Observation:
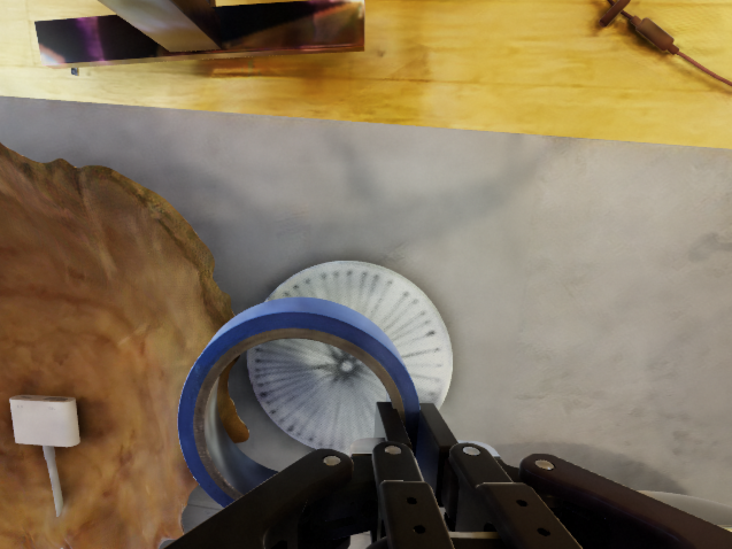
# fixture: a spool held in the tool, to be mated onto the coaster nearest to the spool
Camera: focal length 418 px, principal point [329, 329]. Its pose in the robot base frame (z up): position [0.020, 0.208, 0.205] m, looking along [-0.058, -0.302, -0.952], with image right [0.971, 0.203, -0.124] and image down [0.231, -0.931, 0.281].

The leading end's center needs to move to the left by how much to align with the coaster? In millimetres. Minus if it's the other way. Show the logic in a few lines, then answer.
Leading end at [302, 402], coaster at [346, 365]
Gap along the axis ≈ 33.4 mm
Pushed straight on, it lands at [314, 373]
Its miss has a component of 28.2 px to the left
Scale that way ≈ 1.97 px/mm
Offset = 28.2 / 1.97 = 14.3 mm
So: -14.3
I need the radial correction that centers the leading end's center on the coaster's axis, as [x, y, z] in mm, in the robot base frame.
[15.1, 8.2, 0.0]
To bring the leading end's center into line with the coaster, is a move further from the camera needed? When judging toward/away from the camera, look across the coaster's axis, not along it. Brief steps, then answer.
Leading end at [302, 402], coaster at [346, 365]
Gap along the axis ≈ 33.4 mm
Pushed straight on, it lands at [314, 373]
Its miss has a component of 17.2 px further from the camera
Scale that way ≈ 1.82 px/mm
Offset = 17.2 / 1.82 = 9.5 mm
So: No
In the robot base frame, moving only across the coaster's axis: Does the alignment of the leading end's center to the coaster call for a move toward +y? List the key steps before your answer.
Move to the right ≈ 14.3 mm, along [1.00, -0.09, 0.00]
Move further from the camera ≈ -9.5 mm, along [-0.09, -1.00, 0.00]
y: 14.3 × -0.09 + -9.5 × -1.0 = 8.2 mm
So: Yes
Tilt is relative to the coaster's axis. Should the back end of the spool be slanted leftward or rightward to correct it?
It should be slanted leftward.
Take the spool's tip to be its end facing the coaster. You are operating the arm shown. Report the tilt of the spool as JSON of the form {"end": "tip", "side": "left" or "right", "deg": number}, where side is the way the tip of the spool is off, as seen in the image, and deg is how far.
{"end": "tip", "side": "left", "deg": 7}
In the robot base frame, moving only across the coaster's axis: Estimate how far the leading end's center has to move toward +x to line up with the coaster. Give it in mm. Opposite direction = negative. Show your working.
Move to the right ≈ 14.3 mm, along [1.00, -0.09, 0.00]
Move further from the camera ≈ -9.5 mm, along [-0.09, -1.00, 0.00]
x: 14.3 × 1.0 + -9.5 × -0.09 = 15.2 mm
So: 15.2
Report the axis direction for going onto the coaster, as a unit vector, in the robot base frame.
[0.00, 0.00, -1.00]
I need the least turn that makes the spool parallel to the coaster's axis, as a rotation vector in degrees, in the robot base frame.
[1, -7, 0]
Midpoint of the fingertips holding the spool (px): [403, 425]
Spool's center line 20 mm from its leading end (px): [299, 426]
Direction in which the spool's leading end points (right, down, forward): [0.00, -0.30, 0.95]
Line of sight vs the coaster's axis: 22 deg
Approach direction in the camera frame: [0.12, -0.28, 0.95]
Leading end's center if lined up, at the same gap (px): [339, 394]
